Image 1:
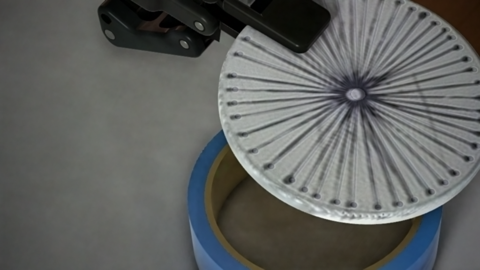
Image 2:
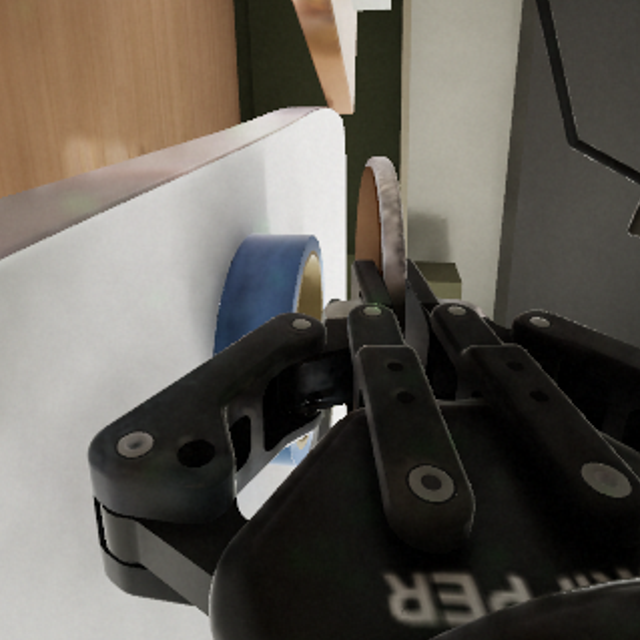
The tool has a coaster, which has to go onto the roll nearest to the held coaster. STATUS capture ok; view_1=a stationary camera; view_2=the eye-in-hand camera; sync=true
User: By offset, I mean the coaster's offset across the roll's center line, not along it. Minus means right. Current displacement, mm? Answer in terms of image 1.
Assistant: -15 mm

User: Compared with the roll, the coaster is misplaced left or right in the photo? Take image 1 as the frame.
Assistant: Right

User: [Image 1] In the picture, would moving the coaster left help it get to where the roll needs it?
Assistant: Yes

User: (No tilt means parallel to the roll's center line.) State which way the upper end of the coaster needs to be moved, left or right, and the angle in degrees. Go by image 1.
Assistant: Left, 6 degrees

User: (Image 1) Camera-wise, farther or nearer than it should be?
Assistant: Farther

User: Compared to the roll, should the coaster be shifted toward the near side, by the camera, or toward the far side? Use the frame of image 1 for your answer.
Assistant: Toward the near side, 24 mm.

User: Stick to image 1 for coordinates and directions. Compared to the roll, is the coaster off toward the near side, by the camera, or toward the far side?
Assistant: Toward the far side, 24 mm.

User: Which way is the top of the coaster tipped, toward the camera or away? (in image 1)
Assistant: toward

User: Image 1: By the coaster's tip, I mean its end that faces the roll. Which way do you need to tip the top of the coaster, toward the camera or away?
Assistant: away

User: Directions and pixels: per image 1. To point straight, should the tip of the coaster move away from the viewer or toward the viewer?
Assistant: toward
